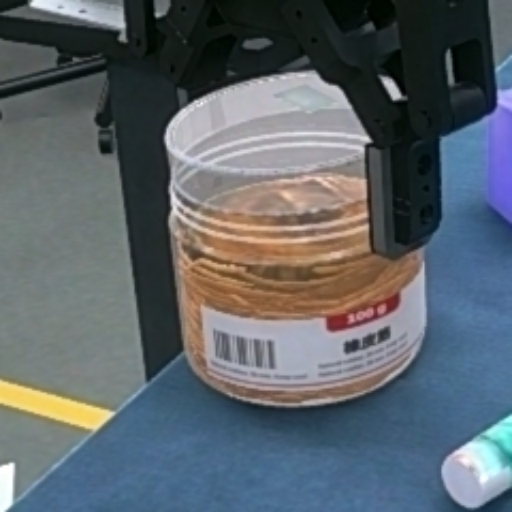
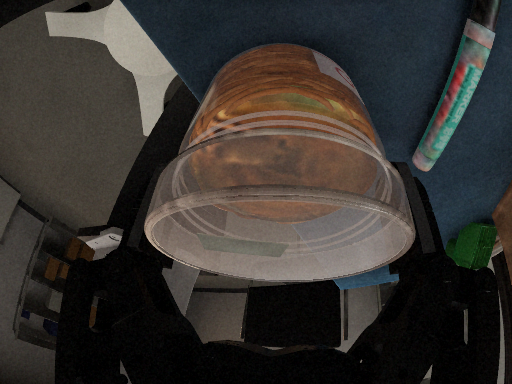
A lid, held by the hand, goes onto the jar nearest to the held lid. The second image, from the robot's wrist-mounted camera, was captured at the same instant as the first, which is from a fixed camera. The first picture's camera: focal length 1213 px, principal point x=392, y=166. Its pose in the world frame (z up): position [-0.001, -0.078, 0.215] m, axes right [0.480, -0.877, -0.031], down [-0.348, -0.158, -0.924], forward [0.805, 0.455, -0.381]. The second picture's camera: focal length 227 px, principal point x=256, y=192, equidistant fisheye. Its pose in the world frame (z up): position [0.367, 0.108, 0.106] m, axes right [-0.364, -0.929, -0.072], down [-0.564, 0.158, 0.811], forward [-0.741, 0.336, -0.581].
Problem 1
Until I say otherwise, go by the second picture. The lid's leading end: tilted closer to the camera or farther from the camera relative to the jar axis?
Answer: closer
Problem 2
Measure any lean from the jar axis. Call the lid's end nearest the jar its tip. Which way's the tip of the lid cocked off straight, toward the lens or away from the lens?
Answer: Toward
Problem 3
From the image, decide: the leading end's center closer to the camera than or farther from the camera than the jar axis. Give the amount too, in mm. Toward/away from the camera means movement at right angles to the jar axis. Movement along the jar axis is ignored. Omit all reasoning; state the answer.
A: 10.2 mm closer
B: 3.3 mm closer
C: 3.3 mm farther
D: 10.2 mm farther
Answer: B
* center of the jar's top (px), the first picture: x=294, y=175
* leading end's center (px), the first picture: x=300, y=157
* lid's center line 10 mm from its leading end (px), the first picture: x=296, y=129
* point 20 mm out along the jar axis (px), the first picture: x=290, y=116
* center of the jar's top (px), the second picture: x=281, y=212
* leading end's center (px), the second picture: x=280, y=220
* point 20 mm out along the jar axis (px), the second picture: x=280, y=266
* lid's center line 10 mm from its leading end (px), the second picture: x=279, y=248
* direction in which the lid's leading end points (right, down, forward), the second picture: [0.08, -0.85, 0.52]
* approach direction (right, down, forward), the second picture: [0.07, -0.81, 0.58]
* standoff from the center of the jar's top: 4.9 mm
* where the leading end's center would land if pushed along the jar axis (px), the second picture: x=280, y=207
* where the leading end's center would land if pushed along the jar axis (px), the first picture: x=301, y=171
